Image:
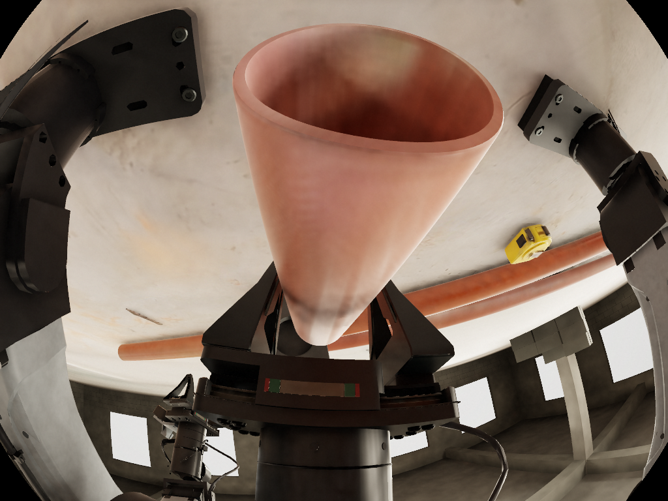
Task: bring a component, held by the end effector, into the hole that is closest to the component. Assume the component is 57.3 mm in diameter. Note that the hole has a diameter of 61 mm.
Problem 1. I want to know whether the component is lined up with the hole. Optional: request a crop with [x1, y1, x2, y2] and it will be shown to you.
[170, 140, 440, 410]
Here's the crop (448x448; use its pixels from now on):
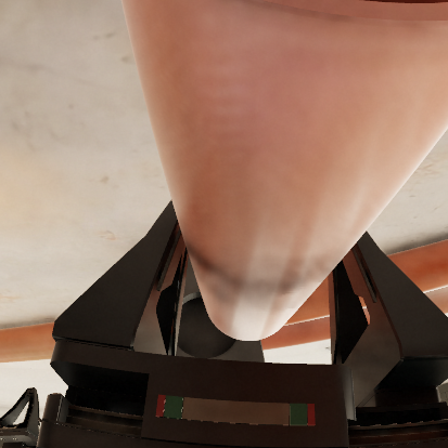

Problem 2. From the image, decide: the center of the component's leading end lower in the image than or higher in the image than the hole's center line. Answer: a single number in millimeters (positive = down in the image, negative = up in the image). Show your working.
Leading end at (248, 297), hole at (204, 324)
Gap along the axis ≈ 102.3 mm
Pushed straight in, it lands at (240, 332)
Its miss has a component of 6.9 px down in the image
Scale that way ≈ 1.1 px/mm
Offset = 6.9 / 1.1 = 6.3 mm
Answer: 6.3

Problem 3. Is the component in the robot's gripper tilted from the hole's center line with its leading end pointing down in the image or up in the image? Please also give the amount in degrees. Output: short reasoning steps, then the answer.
Leading end at (248, 297)
50 mm back along its center line: (252, 280)
If it were straight, that would be at (255, 269)
The difference has a component of 10.4 px down in the image
At about 1.71 px/mm, that's 10.4 / 1.71 = 6.1 mm
Its back end leans asin(6.1 / 50) = 7° that way, so its leading end points up in the image
Answer: Up, 7 degrees

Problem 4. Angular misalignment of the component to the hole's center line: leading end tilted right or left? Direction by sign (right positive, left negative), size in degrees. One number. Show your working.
Leading end at (248, 297)
50 mm back along its center line: (252, 280)
If it were straight, that would be at (255, 269)
The difference has a component of 2.4 px left
At about 1.84 px/mm, that's 2.4 / 1.84 = 1.3 mm
Its back end leans asin(1.3 / 50) = 1° that way, so its leading end points right
Answer: 1

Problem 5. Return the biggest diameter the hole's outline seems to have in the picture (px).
70 px

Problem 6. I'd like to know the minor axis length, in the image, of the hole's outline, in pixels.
67 px

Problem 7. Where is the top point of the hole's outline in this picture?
(206, 291)

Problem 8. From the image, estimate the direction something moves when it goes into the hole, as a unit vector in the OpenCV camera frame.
[-0.12, 0.54, 0.83]

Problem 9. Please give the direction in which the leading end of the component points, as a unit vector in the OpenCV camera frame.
[-0.09, 0.43, 0.90]
